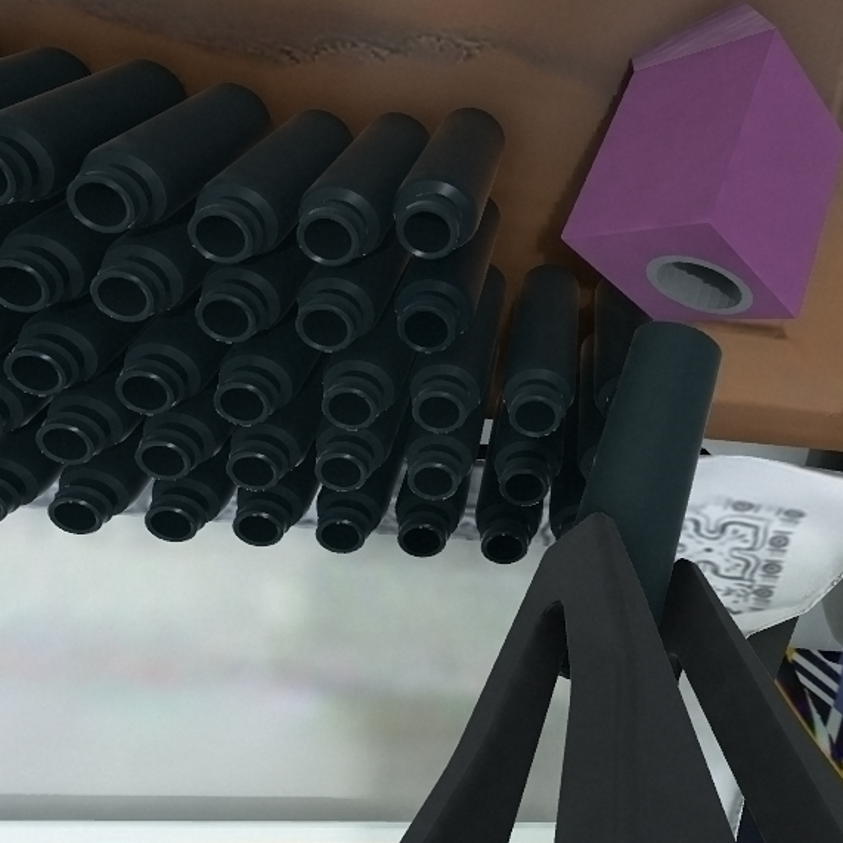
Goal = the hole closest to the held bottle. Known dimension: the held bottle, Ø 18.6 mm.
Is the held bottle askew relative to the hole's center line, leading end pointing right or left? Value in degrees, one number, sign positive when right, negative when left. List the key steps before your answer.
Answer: Leading end at (678, 343)
30 mm back along its center line: (640, 481)
If it were straight, that would be at (630, 484)
The difference has a component of 8.2 px right
At about 5.38 px/mm, that's 8.2 / 5.38 = 1.5 mm
Its tail end leans asin(1.5 / 30) = 3° that way, so its leading end points left
=> -3
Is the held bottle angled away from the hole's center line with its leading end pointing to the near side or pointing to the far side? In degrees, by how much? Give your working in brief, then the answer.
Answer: Leading end at (678, 343)
30 mm back along its center line: (640, 481)
If it were straight, that would be at (630, 484)
The difference has a component of 4.1 px to the near side
At about 1.01 px/mm, that's 4.1 / 1.01 = 4.1 mm
Its tail end leans asin(4.1 / 30) = 8° that way, so its leading end points to the far side
=> far side, 8°
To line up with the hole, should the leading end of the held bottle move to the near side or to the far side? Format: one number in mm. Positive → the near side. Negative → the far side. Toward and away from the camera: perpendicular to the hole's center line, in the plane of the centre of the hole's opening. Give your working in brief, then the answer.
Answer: Leading end at (678, 343), hole at (698, 286)
Gap along the axis ≈ 15.2 mm
Pushed straight in, it lands at (699, 280)
Its miss has a component of 5.5 px to the near side
Scale that way ≈ 2.05 px/mm
Offset = 5.5 / 2.05 = 2.7 mm
=> -2.7
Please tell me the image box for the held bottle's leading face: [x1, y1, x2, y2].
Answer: [634, 317, 723, 367]
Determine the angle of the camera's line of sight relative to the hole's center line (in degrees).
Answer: 64°
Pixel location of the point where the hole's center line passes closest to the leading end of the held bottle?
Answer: (677, 348)
